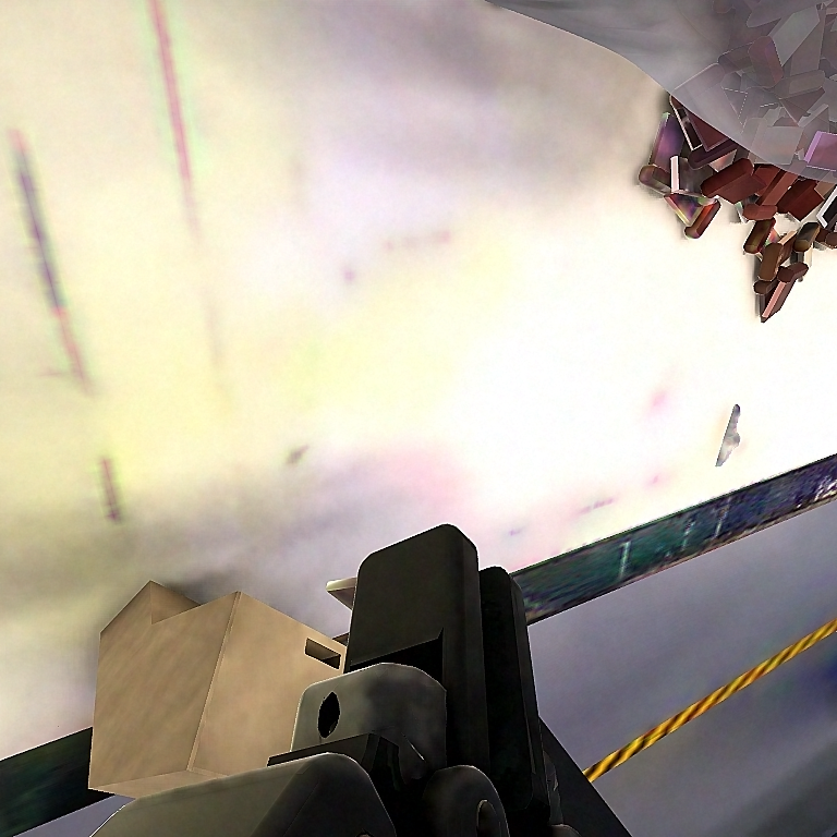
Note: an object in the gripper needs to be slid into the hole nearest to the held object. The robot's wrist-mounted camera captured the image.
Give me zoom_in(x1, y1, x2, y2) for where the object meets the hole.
zoom_in(190, 540, 380, 730)
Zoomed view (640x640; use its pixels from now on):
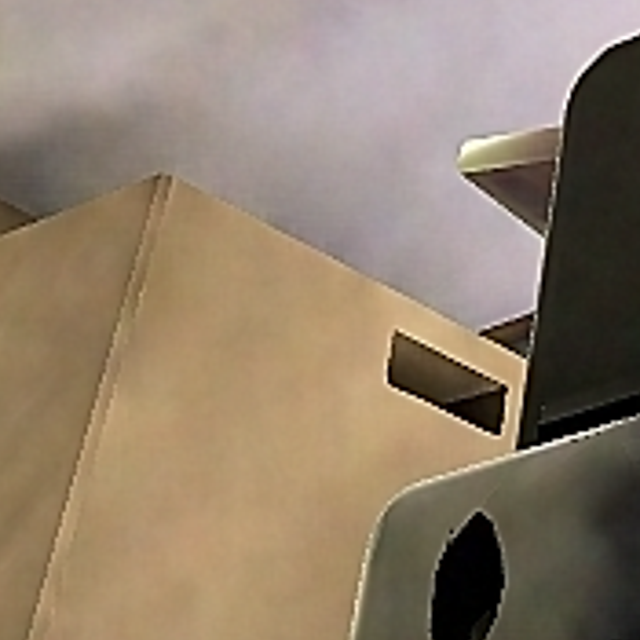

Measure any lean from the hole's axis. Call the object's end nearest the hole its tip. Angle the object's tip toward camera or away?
toward

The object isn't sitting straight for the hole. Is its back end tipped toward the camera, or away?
Toward

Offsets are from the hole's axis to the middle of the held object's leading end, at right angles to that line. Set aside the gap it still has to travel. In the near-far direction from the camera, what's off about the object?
It's too near the camera.

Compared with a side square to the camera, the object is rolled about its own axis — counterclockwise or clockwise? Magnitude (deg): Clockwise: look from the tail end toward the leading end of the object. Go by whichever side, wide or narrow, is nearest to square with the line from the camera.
32.6° clockwise

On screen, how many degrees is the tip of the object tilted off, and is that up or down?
7.9°, up

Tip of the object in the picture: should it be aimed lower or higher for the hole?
lower
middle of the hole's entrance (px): [448, 384]
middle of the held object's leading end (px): [510, 197]
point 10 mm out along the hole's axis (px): [559, 352]
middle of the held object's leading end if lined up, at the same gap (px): [636, 331]
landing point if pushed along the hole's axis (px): [322, 260]
